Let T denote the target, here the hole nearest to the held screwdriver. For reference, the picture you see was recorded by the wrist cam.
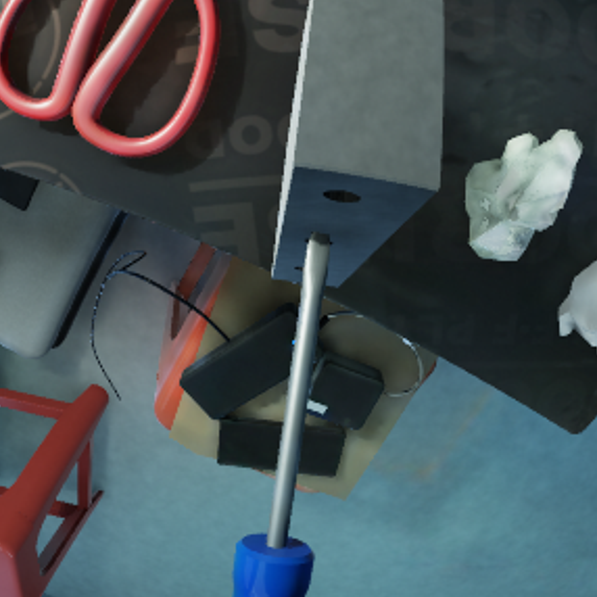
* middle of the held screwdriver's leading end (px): (320, 233)
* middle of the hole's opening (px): (318, 242)
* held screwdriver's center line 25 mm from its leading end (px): (303, 358)
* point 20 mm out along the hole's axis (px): (308, 333)
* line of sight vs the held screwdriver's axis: 74.3 deg
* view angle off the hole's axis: 75.1 deg
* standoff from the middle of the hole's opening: 0.7 mm
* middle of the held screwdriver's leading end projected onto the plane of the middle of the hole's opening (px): (321, 230)

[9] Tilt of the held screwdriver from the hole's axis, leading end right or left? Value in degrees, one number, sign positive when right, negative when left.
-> 1.4

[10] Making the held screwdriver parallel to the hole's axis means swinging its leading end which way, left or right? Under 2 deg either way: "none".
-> none

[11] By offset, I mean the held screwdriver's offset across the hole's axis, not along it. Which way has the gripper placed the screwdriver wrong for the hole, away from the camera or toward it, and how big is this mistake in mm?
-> Toward the camera, 9.5 mm.

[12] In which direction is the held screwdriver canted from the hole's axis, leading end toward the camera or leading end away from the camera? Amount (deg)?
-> 0.1 deg toward
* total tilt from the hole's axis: 1.4 deg
